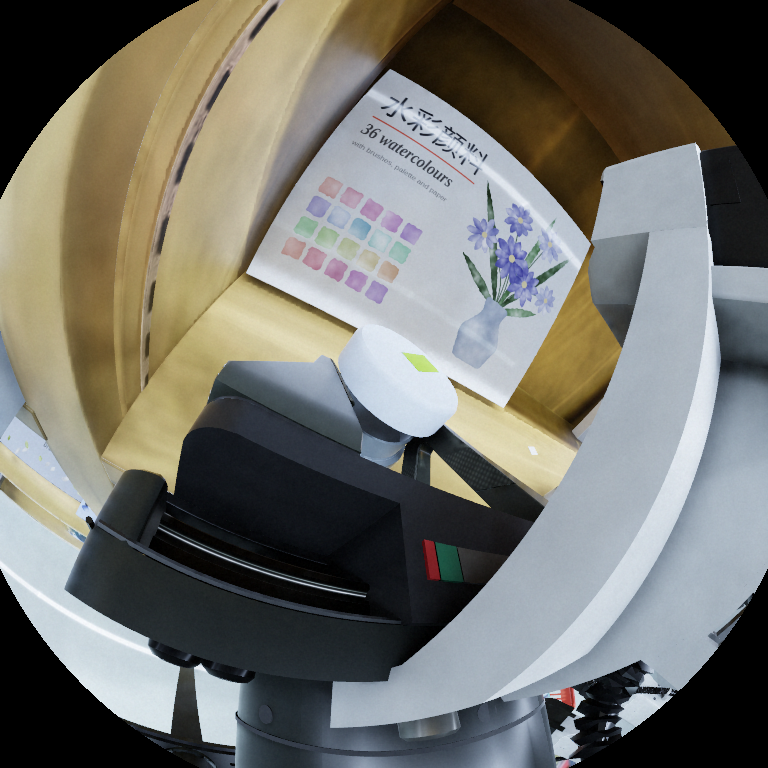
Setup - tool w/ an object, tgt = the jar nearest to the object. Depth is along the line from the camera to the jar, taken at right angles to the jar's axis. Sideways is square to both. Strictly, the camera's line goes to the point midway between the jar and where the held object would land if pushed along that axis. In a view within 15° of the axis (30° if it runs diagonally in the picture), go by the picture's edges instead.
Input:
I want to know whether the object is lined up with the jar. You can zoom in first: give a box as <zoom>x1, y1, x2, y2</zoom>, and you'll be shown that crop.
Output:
<zoom>270, 310, 480, 520</zoom>
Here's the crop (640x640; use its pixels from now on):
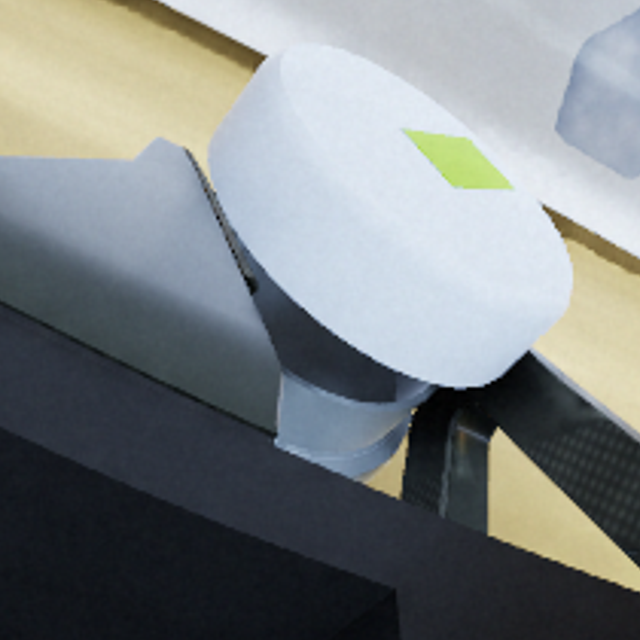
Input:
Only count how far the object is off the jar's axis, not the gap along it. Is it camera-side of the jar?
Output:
Yes.
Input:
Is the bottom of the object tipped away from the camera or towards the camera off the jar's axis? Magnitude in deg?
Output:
Towards, 8°
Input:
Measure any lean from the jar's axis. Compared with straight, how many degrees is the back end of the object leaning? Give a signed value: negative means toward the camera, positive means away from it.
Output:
+8°
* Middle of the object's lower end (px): (365, 244)
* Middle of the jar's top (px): (331, 284)
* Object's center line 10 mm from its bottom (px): (414, 186)
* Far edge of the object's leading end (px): (408, 195)
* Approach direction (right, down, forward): [-0.55, 0.64, 0.54]
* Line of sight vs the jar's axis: 54°
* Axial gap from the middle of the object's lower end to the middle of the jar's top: 12.5 mm
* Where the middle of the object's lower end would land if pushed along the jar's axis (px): (312, 304)
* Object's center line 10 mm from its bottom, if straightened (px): (411, 191)
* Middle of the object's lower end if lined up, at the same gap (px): (382, 225)
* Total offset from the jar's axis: 6.2 mm
